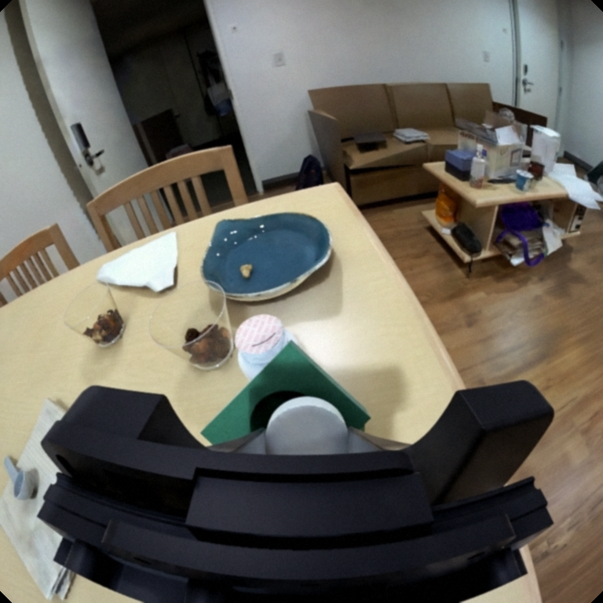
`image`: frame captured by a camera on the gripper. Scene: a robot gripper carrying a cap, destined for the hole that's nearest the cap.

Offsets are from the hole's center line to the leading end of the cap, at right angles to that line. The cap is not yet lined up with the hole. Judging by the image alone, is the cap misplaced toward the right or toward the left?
Toward the right

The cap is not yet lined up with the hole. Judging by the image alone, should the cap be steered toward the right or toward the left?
Toward the left

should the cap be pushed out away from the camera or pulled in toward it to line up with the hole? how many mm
pushed out away from the camera, 1.5 mm

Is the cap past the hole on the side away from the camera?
No
